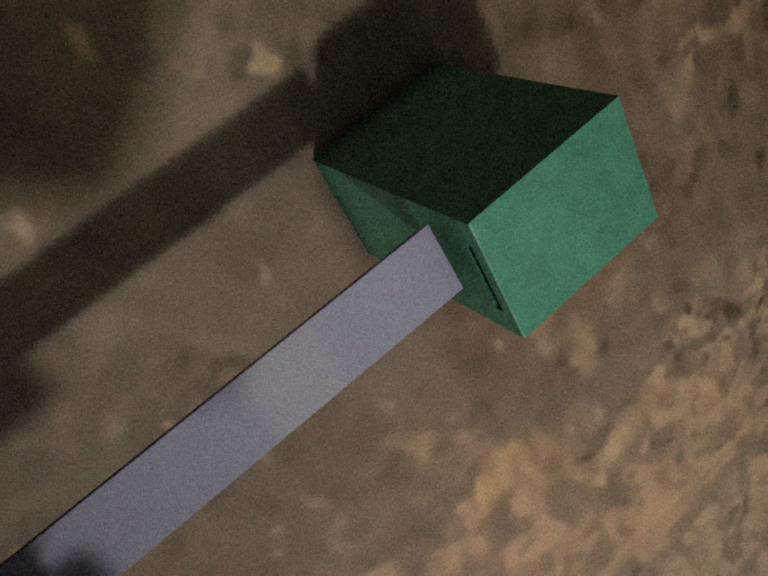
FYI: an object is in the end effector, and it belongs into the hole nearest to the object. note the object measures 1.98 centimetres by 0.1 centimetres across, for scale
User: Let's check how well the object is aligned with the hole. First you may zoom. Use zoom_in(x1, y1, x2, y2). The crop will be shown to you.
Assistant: zoom_in(210, 100, 540, 430)
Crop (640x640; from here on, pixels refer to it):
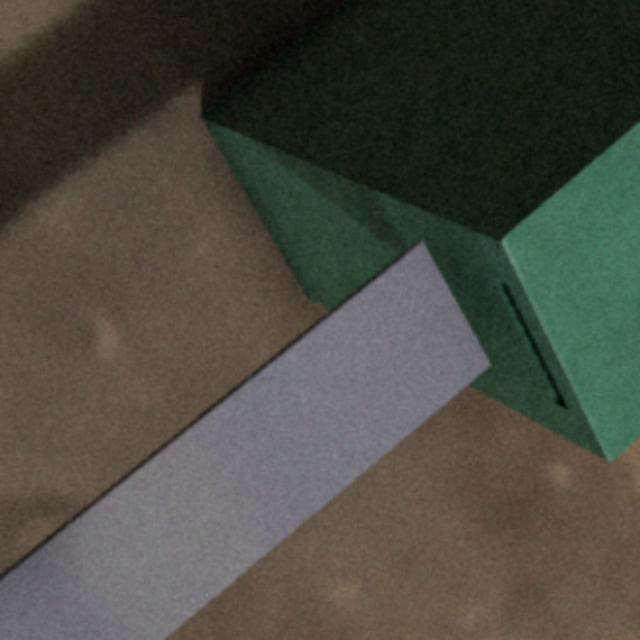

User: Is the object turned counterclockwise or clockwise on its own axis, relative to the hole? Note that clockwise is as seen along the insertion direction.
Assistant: counterclockwise

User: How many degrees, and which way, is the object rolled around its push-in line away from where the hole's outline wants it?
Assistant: 5° counterclockwise.

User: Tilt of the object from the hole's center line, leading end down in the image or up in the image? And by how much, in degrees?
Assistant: 1 degree down

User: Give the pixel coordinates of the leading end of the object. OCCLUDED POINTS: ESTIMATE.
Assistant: [455, 303]

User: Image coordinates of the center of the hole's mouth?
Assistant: [531, 345]

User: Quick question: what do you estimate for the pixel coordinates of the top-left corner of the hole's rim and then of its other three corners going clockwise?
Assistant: [492, 277], [506, 283], [569, 411], [555, 403]

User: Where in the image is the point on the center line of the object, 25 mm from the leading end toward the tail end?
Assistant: [300, 430]

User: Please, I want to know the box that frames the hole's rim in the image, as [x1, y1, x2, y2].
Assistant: [492, 277, 569, 411]

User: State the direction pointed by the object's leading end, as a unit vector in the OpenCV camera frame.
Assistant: [0.75, -0.61, 0.25]

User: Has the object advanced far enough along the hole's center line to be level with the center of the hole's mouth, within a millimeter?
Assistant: no

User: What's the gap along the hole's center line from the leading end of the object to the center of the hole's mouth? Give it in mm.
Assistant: 4 mm

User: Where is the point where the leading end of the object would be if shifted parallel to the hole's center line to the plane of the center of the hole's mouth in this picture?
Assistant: [482, 281]

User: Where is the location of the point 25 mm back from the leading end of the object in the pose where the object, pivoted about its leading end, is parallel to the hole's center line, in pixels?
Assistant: [303, 433]
